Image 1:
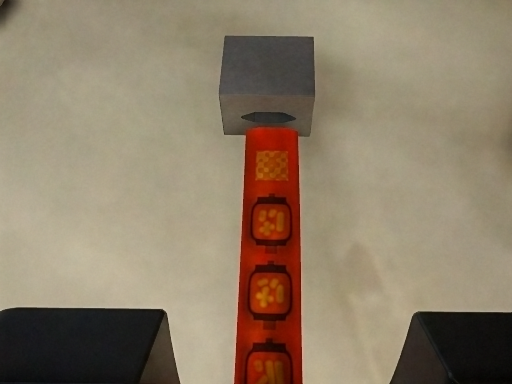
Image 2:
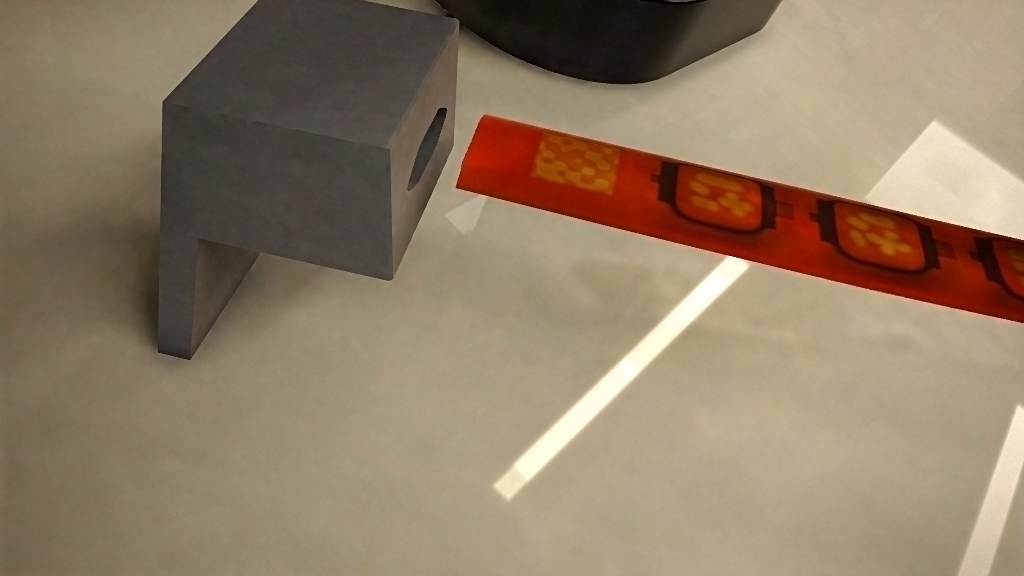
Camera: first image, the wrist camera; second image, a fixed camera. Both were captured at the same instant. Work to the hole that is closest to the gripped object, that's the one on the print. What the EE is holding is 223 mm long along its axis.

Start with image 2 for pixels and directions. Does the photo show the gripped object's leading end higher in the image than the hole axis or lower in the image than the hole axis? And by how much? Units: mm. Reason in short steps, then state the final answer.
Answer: Leading end at [469, 147], hole at [428, 145]
Gap along the axis ≈ 7.0 mm
Pushed straight in, it lands at [431, 139]
Its miss has a component of 6.9 px toward the top of the picture
Scale that way ≈ 5.82 px/mm
Offset = 6.9 / 5.82 = 1.2 mm
Answer: Higher, 1.2 mm

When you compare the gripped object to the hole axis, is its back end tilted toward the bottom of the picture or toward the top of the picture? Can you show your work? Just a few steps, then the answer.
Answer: Leading end at [469, 147]
50 mm back along its center line: [751, 215]
If it were straight, that would be at [756, 206]
The difference has a component of 9.2 px toward the bottom of the picture
At about 5.95 px/mm, that's 9.2 / 5.95 = 1.5 mm
Its back end leans asin(1.5 / 50) = 2° that way, so its leading end points toward the top of the picture
Answer: Down

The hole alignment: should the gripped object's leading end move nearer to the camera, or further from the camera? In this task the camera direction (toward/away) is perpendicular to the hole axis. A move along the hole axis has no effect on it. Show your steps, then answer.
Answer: Image 2: leading end at [469, 147], hole at [428, 145]
Image 1: leading end at [271, 130], hole at [268, 117]
Let g be the gap along the axis, d the offset away from image 2's camera, and s the offset downward in image 2
s ≈ -1.2 mm
In image 2 it looks 7.0 mm out along the axis: 0.98 g + 0.22 d = 7.0
In image 1 it looks 1.6 mm across the axis (right is positive): 0.8 d - 0.59 s = 1.6
Solving: g = 6.9 mm, d = 1.1 mm
Answer: Nearer

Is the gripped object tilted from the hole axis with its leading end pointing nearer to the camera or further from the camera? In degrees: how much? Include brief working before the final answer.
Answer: Leading end at [469, 147]
50 mm back along its center line: [751, 215]
If it were straight, that would be at [756, 206]
The difference has a component of 2.4 px further from the camera
At about 1.11 px/mm, that's 2.4 / 1.11 = 2.2 mm
Its back end leans asin(2.2 / 50) = 3° that way, so its leading end points nearer to the camera
Answer: Nearer, 3°
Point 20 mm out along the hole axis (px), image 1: [267, 155]
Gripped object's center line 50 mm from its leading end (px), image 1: [270, 240]
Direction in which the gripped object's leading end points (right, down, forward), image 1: [0.03, -0.89, 0.45]
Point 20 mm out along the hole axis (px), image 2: [541, 169]
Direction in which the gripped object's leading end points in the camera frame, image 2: [-0.97, -0.24, 0.03]
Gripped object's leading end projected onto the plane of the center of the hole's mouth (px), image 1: [272, 117]

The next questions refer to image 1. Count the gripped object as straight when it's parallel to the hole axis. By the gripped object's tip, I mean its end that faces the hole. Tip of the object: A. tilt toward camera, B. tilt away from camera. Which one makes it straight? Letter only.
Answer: B

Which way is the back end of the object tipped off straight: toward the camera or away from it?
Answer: The back end is tipped away from the camera.
